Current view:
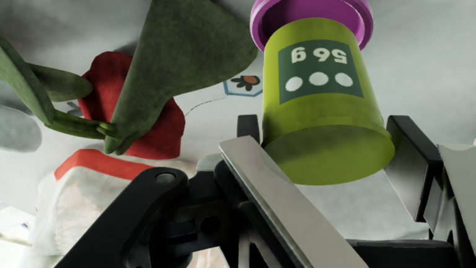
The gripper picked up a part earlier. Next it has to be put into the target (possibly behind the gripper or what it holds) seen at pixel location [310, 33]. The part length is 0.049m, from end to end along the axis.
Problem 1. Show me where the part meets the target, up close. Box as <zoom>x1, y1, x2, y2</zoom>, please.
<zoom>180, 0, 440, 260</zoom>
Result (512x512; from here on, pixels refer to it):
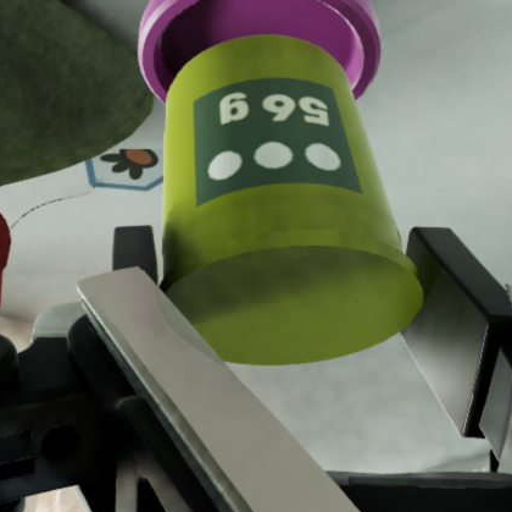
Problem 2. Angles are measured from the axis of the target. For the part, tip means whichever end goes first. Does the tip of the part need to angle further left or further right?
Further right
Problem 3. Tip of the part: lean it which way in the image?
Right
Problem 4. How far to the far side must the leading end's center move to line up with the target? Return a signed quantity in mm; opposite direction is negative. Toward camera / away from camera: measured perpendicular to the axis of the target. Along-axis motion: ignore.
0.0
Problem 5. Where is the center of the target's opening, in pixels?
[256, 65]
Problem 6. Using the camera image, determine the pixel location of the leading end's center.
[256, 96]
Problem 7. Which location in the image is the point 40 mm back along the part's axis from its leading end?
[272, 267]
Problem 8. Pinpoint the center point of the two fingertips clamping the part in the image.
[275, 266]
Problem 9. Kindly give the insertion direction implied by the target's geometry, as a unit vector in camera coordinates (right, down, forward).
[0.11, -0.88, 0.47]
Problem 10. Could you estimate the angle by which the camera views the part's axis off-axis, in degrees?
50.4°
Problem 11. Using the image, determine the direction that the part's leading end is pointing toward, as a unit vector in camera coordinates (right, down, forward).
[0.00, -0.87, 0.50]
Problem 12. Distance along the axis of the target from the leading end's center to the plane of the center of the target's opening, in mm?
8.3 mm
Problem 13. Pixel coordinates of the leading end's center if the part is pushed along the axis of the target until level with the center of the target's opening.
[257, 65]
